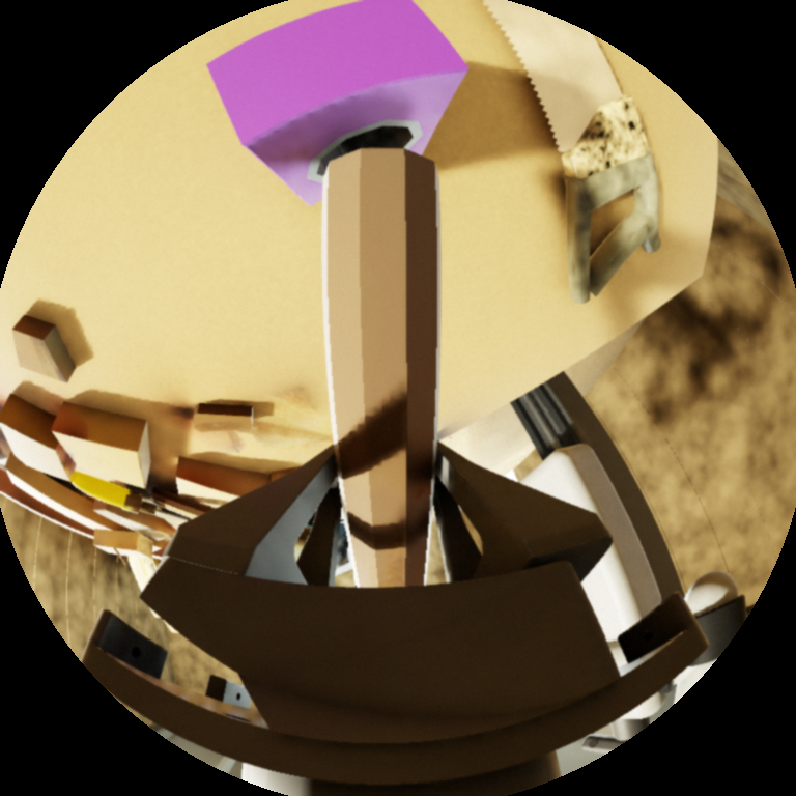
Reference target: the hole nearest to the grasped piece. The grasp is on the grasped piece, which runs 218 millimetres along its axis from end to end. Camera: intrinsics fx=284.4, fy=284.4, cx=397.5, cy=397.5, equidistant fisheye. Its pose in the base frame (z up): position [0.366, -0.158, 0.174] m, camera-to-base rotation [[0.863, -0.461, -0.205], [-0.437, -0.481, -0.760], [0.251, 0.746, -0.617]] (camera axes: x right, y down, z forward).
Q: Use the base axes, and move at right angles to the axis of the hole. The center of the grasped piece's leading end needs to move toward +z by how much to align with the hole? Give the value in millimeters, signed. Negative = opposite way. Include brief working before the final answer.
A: Move to the right ≈ -1.7 mm, along [0.99, -0.06, 0.14]
Move further from the camera ≈ 14.0 mm, along [0.10, -0.45, -0.89]
z: -1.7 × 0.14 + 14.0 × -0.89 = -12.7 mm
Answer: -12.7

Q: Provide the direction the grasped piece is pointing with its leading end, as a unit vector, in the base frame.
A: [0.49, 0.70, -0.51]

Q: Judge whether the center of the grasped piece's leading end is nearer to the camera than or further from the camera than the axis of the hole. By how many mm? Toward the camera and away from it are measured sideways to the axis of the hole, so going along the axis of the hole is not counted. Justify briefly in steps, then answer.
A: Leading end at (381, 173), hole at (365, 153)
Gap along the axis ≈ 14.6 mm
Pushed straight in, it lands at (362, 138)
Its miss has a component of 14.6 px nearer to the camera
Scale that way ≈ 1.05 px/mm
Offset = 14.6 / 1.05 = 13.9 mm
Answer: 13.9 mm nearer

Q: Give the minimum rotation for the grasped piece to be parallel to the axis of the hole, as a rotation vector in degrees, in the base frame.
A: [9, 9, 21]

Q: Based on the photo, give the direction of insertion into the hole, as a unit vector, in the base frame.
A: [0.12, 0.89, -0.44]

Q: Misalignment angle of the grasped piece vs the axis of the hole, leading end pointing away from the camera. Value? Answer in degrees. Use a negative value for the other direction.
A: +12

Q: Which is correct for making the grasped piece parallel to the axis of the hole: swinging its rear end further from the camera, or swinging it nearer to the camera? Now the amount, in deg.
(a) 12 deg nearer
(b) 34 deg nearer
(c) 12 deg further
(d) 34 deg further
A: c

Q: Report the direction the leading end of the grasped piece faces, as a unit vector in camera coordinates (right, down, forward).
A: [-0.01, -0.95, -0.32]

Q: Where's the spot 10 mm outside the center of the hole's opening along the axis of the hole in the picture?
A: (376, 174)

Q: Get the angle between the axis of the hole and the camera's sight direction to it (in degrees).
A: 68
